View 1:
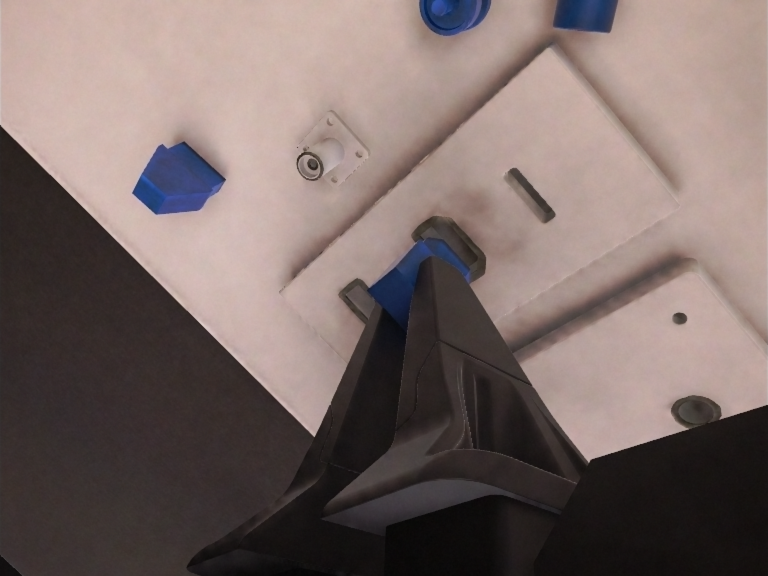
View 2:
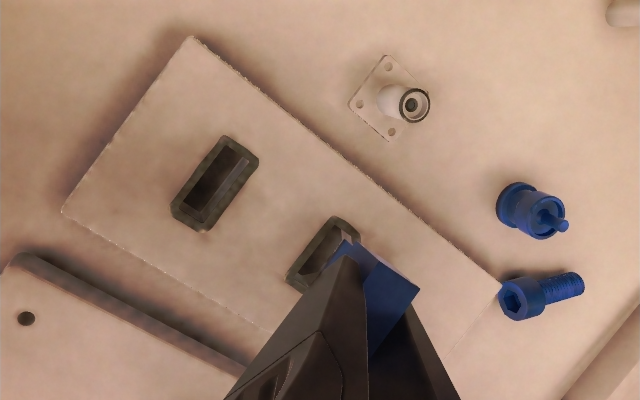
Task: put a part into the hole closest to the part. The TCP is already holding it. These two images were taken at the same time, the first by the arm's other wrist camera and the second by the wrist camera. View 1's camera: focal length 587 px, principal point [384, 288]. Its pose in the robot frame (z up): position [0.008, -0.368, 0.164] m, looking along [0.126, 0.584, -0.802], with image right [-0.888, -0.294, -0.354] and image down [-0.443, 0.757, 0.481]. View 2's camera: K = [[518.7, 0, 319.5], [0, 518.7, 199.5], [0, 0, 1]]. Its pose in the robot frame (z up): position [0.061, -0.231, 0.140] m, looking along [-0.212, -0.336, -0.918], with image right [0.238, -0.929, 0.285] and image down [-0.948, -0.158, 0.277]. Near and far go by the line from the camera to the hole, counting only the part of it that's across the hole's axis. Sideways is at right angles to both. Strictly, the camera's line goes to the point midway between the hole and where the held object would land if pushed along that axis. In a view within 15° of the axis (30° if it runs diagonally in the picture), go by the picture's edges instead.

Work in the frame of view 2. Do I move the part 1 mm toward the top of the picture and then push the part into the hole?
No. Tilt the part's rear end 2° right and 5° toward the bottom of the picture, pivoting on its leading end. Then make that move, and slide it straight in.
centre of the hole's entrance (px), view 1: [452, 250]
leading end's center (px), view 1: [446, 262]
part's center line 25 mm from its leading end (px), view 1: [410, 309]
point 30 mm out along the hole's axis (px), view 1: [420, 302]
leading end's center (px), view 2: [337, 275]
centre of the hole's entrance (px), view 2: [327, 260]
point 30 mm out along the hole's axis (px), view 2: [367, 313]
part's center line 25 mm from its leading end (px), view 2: [370, 314]
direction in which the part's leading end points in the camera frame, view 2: [-0.24, -0.19, 0.95]
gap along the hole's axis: 8 mm
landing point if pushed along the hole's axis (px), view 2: [328, 262]
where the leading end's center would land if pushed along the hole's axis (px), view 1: [454, 249]
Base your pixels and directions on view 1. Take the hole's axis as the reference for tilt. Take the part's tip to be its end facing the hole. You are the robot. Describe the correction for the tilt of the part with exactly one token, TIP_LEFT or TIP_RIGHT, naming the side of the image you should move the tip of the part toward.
TIP_LEFT
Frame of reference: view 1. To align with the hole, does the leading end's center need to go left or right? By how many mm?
0 mm
